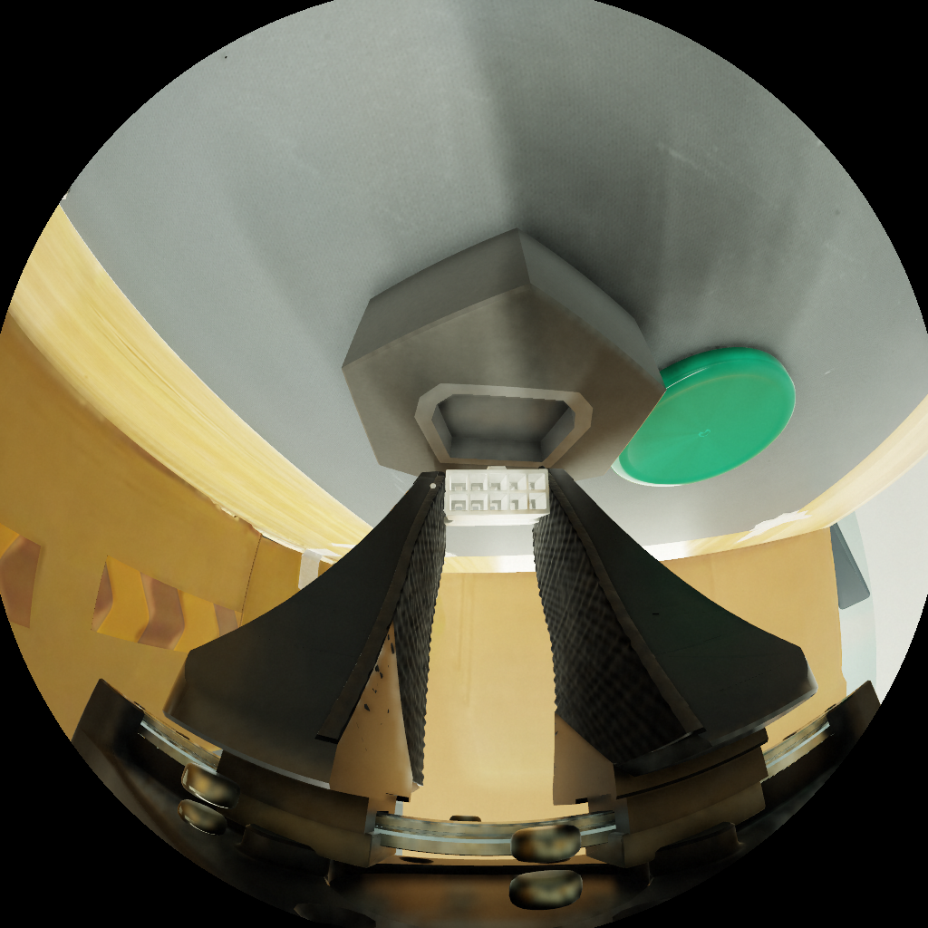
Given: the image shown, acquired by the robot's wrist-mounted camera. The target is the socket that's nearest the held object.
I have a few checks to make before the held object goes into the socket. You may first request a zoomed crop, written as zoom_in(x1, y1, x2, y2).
zoom_in(370, 350, 660, 640)
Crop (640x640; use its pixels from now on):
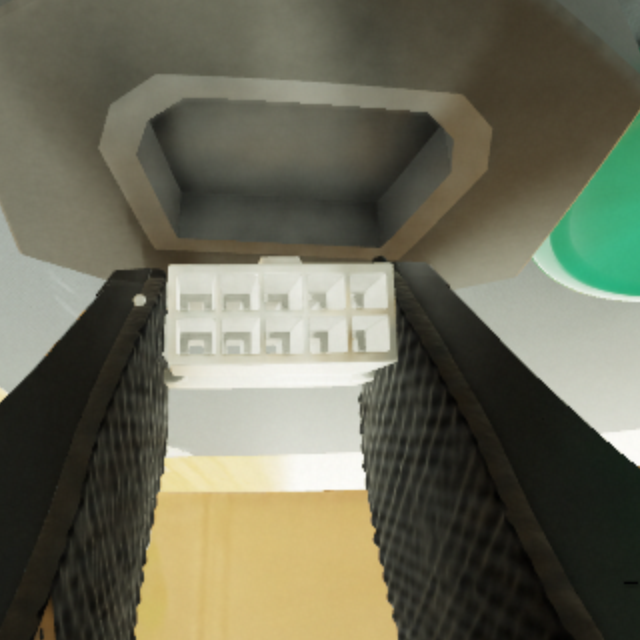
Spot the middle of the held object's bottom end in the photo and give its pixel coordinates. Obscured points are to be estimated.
(270, 277)
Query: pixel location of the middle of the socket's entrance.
(293, 182)
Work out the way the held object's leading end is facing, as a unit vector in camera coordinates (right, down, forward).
[-0.01, -0.97, 0.24]
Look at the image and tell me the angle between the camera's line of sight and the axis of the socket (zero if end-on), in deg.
55.3 deg
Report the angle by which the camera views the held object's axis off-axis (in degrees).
78.2 deg
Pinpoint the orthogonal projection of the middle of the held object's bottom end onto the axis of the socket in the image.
(294, 251)
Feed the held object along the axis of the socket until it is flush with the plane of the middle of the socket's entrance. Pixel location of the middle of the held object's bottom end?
(270, 211)
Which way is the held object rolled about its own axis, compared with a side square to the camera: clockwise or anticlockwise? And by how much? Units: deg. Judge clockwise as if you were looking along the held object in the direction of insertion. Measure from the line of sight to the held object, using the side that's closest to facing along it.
clockwise, 5.8 deg
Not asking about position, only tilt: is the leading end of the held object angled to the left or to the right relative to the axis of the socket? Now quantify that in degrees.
left, 1.3 deg
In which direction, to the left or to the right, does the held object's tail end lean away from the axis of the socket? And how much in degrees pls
right, 1.3 deg
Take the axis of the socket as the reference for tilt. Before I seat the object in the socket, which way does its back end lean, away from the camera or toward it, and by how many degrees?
Away from the camera, by 15.5 degrees.
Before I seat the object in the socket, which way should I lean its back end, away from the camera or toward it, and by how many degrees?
Toward the camera, by 15.5 degrees.
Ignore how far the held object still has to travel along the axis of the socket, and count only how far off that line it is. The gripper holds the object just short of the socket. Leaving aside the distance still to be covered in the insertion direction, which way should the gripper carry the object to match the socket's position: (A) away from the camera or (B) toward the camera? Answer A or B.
B
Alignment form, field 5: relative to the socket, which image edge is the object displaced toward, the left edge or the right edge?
Left edge
